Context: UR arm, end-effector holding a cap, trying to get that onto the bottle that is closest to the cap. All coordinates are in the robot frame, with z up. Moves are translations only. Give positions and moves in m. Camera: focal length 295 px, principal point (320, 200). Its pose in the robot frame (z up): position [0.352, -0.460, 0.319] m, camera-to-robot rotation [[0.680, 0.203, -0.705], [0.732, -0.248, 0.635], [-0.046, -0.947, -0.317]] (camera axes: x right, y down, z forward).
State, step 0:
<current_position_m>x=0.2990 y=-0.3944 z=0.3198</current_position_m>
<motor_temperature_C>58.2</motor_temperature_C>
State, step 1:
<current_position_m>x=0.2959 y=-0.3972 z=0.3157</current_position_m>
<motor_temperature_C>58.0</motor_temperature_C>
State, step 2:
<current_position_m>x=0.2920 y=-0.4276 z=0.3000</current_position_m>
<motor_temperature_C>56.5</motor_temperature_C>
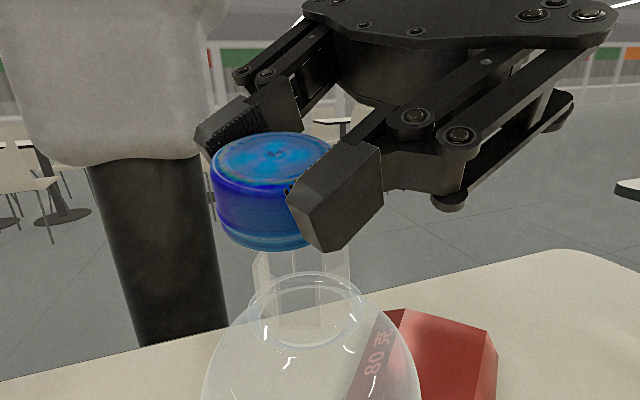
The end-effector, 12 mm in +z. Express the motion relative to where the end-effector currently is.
x=0.0000 y=0.0000 z=0.0120
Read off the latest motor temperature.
56.5 C
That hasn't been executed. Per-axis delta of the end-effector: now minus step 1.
x=-0.0039 y=-0.0304 z=-0.0157
